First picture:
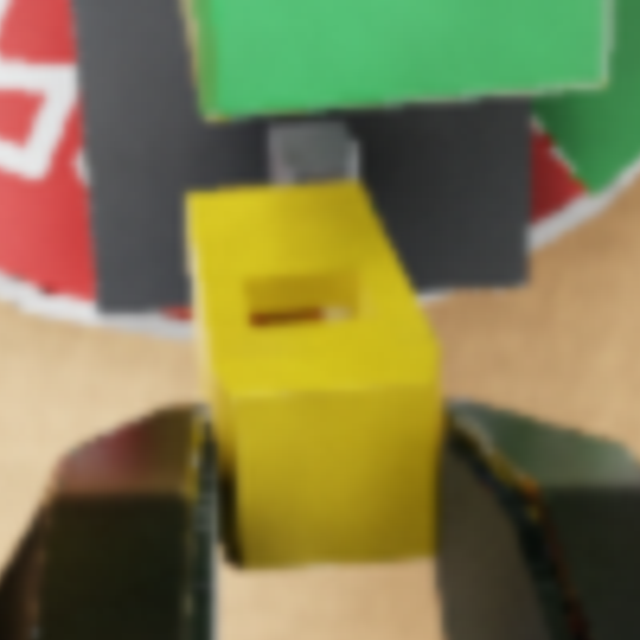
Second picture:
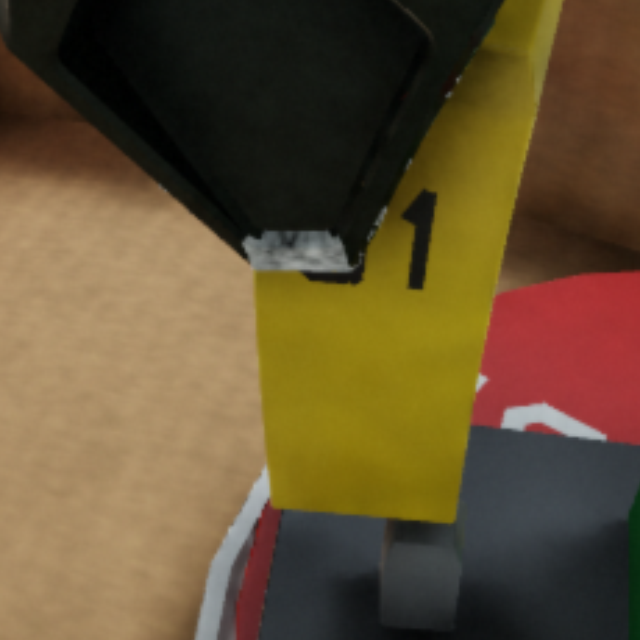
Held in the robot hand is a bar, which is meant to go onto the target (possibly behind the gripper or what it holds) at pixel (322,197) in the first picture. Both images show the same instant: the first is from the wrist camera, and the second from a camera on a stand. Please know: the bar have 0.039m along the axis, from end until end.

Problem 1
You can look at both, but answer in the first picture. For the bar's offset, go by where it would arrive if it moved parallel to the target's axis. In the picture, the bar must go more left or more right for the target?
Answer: More right
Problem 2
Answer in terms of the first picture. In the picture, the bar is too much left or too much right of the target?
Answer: Too much left
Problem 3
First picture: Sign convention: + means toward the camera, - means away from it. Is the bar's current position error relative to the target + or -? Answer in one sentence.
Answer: The error is -.
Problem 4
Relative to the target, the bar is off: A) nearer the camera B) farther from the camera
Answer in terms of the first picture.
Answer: B
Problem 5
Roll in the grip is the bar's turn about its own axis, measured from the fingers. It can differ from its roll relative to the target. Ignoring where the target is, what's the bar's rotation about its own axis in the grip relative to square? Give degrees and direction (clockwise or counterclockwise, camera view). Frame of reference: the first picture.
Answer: 2° counterclockwise
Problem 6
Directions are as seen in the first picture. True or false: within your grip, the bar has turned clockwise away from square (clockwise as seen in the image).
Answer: False
